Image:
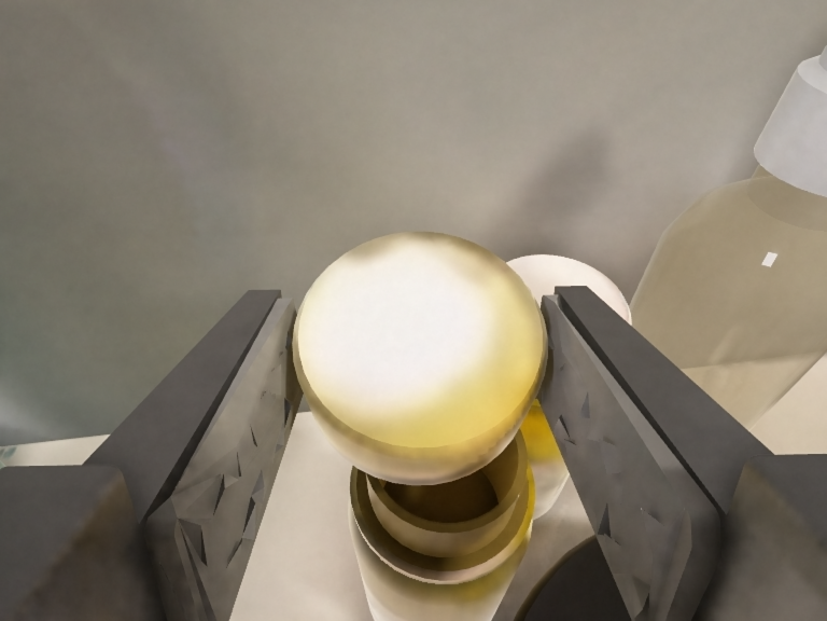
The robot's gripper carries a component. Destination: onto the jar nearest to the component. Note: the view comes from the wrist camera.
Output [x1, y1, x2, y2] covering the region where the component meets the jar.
[270, 180, 650, 560]
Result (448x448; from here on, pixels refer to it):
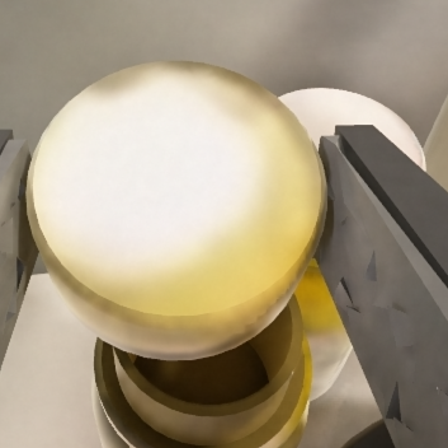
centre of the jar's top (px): (206, 317)
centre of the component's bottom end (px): (174, 228)
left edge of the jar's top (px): (109, 310)
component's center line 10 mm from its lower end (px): (176, 191)
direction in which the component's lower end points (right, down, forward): [-0.01, 0.51, 0.86]
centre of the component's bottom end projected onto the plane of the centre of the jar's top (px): (173, 289)
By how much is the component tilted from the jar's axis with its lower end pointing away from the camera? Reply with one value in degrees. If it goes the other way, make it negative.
+13
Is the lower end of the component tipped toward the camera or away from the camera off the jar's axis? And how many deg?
away, 13 degrees
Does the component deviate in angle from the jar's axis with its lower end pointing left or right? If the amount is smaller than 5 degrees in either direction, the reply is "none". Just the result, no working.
none
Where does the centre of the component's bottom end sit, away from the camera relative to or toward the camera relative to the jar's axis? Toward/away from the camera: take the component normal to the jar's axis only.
away
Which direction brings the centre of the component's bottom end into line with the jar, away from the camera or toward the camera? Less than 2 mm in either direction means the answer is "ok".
toward
